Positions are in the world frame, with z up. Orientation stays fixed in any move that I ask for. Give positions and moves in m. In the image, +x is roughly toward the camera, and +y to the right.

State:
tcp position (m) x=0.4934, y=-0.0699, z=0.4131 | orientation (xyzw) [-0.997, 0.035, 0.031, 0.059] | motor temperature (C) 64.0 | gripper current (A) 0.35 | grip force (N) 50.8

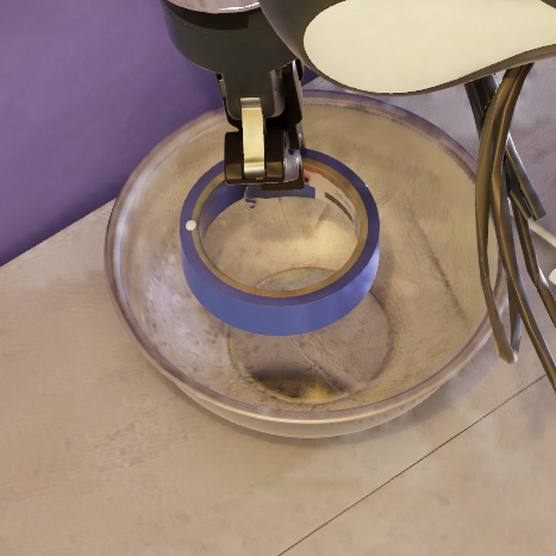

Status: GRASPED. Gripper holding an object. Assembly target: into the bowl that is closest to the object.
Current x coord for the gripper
0.4934

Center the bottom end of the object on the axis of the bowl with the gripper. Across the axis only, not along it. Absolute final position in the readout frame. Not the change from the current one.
x=0.4841, y=-0.0555, z=0.4131

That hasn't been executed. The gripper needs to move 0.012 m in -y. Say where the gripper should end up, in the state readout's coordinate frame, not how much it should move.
x=0.4934, y=-0.0819, z=0.4131
